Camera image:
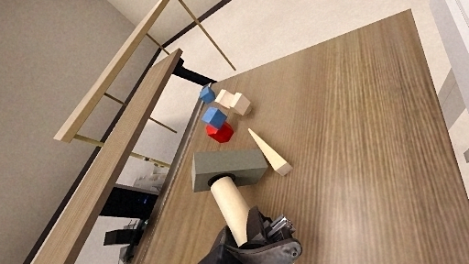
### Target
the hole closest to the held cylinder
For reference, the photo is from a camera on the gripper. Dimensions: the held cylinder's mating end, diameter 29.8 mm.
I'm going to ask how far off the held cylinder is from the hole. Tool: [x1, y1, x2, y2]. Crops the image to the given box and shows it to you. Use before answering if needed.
[170, 150, 270, 250]
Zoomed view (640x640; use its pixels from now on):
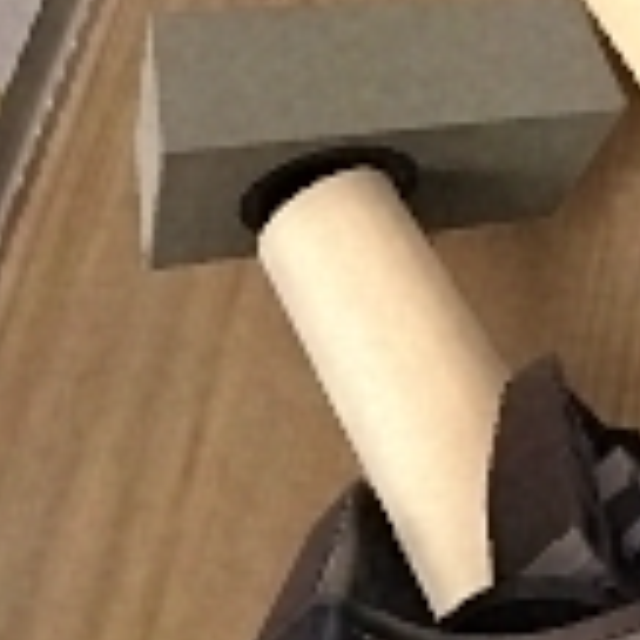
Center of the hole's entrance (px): [331, 195]
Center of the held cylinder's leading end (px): [324, 215]
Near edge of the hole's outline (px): [323, 159]
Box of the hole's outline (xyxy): [257, 155, 402, 232]
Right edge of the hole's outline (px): [403, 177]
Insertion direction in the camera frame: [-0.25, -0.71, 0.66]
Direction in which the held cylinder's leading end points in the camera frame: [-0.50, -0.60, 0.62]
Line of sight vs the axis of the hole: 64 degrees
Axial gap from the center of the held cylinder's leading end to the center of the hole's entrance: 4.6 mm
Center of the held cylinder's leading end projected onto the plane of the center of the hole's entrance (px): [320, 194]
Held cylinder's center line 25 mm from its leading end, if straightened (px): [350, 340]
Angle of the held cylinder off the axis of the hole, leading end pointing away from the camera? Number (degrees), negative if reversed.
+2
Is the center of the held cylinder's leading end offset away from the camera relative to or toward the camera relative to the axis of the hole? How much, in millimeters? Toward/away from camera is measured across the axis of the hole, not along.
Hard to tell from this view: somewhere between 9.0 mm toward and 3.0 mm away. I'd look again from closer, or from another side.
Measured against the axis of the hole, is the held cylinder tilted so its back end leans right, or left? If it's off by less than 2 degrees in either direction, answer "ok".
Right
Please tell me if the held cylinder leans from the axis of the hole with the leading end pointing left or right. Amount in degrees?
Left, 16 degrees
